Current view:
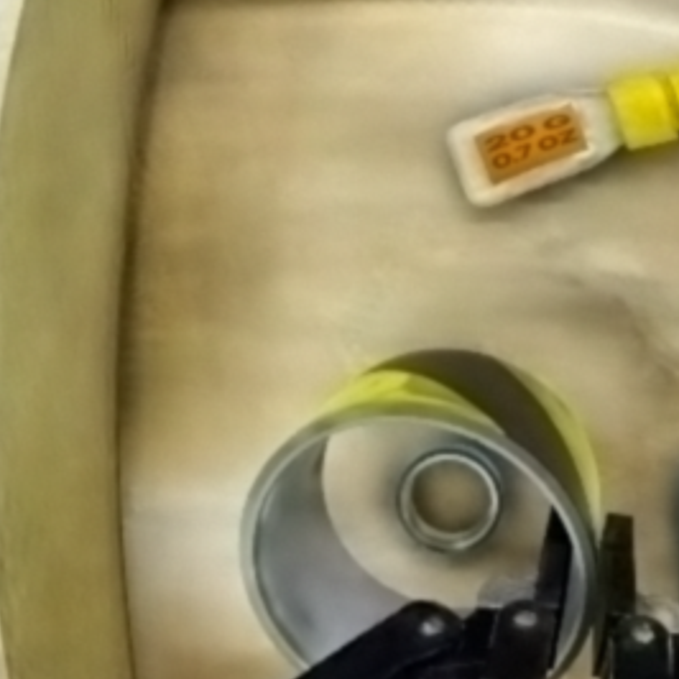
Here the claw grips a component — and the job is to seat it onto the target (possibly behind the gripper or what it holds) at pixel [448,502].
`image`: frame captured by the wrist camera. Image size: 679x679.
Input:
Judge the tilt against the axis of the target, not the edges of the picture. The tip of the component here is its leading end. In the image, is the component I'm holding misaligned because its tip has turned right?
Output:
Yes

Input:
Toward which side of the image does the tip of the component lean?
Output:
Right

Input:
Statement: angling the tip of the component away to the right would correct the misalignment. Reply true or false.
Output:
false

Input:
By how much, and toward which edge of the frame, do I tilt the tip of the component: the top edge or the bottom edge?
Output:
10.8° toward the bottom edge

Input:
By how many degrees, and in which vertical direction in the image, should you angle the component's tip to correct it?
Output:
10.8° down

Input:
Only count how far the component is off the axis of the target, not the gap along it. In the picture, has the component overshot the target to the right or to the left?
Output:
It has overshot to the right.

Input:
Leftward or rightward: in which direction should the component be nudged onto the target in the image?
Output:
Leftward

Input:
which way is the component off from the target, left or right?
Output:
right

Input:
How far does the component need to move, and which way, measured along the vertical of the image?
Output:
7.0 mm toward the bottom

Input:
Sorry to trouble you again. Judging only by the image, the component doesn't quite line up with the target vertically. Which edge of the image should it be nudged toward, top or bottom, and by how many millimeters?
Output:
Bottom, 7.0 mm

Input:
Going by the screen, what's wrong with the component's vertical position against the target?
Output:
It's high
